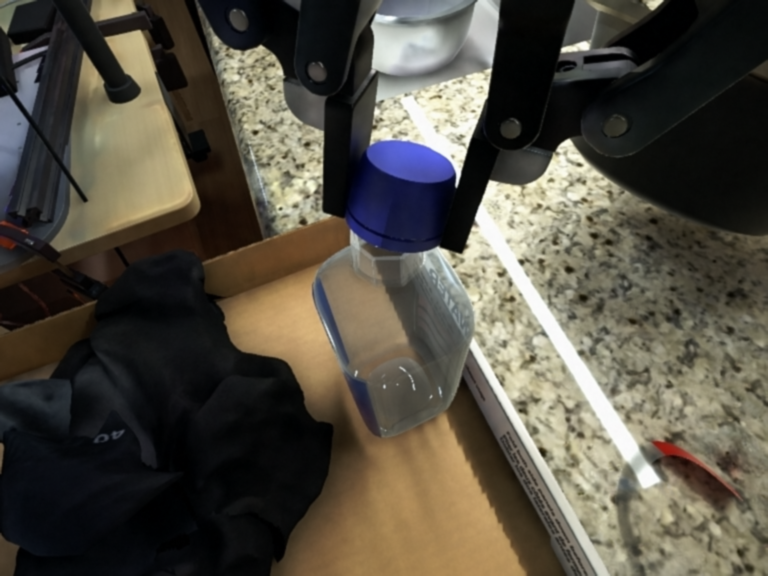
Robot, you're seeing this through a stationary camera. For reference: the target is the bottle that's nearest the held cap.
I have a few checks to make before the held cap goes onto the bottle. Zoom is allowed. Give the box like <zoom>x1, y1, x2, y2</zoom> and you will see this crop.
<zoom>330, 130, 530, 330</zoom>
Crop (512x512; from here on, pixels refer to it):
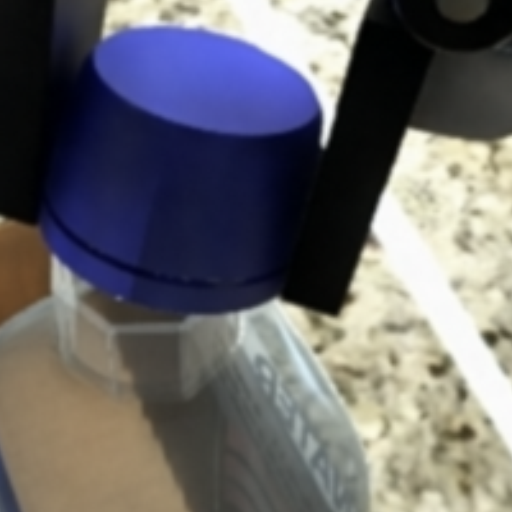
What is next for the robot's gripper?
Swing the held cap's top 14° to the left and 18° nearer to the camera, pivoting on its leading end. Move the held cap 2.9 mm to the left and 4.9 mm further from the camera. Then guide it straight on.
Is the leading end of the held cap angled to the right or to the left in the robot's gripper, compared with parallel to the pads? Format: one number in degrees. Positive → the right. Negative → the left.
-1
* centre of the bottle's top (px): (145, 254)
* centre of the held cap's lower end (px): (168, 241)
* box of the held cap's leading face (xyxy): [37, 172, 294, 321]
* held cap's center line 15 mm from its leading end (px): (195, 130)
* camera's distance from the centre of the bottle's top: 14.8 cm
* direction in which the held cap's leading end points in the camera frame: [-0.19, 0.74, 0.65]
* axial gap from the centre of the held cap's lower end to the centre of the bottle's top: 8.6 mm
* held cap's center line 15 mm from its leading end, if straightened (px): (165, 155)
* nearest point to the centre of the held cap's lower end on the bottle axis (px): (142, 211)
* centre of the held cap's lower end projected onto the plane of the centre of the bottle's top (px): (169, 283)
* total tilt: 23°
